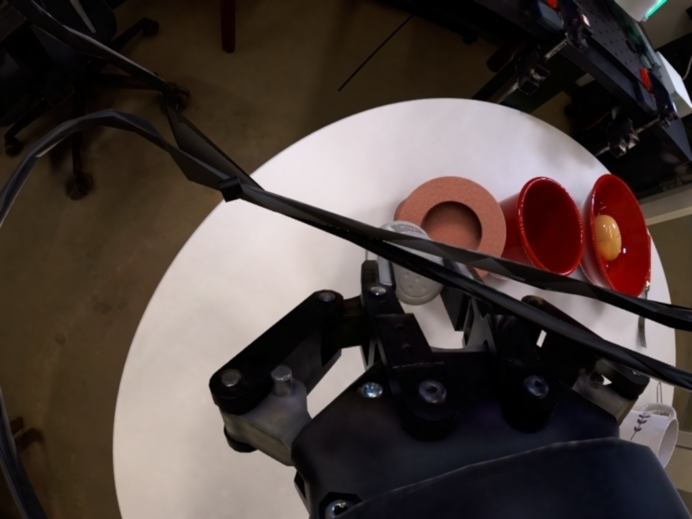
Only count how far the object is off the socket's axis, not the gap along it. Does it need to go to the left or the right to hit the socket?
right
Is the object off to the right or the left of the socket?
It's off to the left.
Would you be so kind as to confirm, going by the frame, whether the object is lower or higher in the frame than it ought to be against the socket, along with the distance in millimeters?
Lower, 10 mm
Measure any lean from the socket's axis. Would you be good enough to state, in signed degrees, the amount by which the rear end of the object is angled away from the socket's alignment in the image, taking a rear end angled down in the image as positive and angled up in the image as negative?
-4°
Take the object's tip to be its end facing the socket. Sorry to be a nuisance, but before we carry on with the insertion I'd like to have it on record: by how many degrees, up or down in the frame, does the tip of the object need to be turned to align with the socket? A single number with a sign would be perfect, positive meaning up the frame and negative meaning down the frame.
+4°
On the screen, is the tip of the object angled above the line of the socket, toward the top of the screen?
No
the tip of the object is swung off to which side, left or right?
left
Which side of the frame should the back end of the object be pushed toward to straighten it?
Left
